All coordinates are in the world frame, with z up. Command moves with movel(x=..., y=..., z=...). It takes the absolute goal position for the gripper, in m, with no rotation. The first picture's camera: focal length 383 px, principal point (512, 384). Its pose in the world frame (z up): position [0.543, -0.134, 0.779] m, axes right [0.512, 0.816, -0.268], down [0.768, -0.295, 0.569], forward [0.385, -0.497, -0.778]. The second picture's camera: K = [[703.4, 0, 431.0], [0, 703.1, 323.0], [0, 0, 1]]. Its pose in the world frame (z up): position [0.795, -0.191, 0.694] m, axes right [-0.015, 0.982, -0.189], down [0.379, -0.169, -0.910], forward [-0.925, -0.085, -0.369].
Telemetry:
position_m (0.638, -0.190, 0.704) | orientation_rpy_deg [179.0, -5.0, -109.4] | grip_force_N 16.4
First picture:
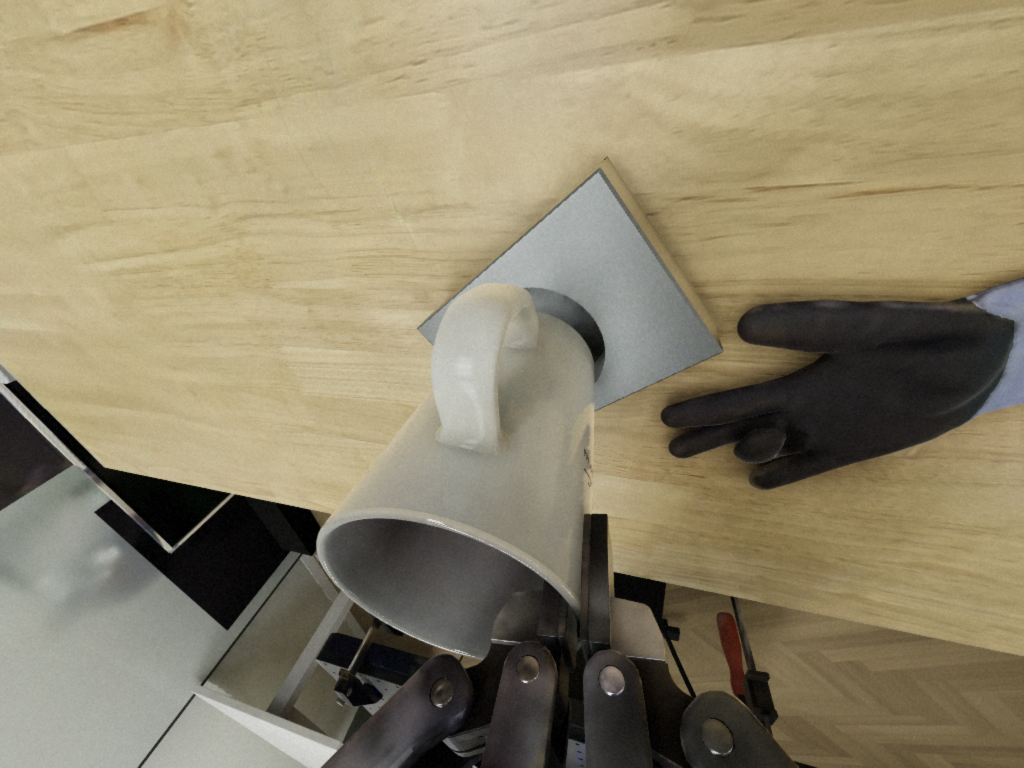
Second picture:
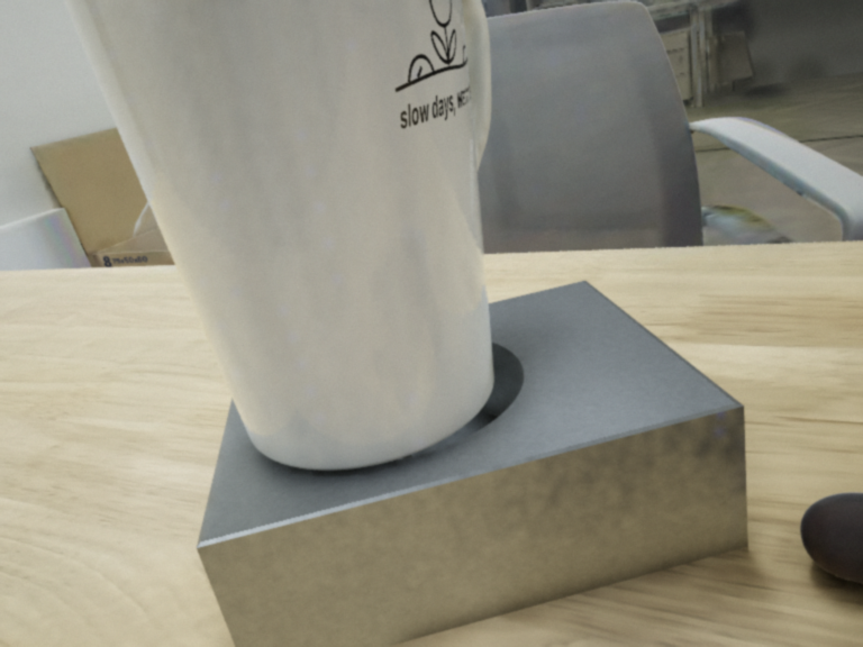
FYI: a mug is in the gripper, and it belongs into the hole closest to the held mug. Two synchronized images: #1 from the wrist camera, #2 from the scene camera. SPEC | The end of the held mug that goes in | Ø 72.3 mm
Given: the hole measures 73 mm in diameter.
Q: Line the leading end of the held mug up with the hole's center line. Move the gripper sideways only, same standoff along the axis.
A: movel(x=0.632, y=-0.184, z=0.704)
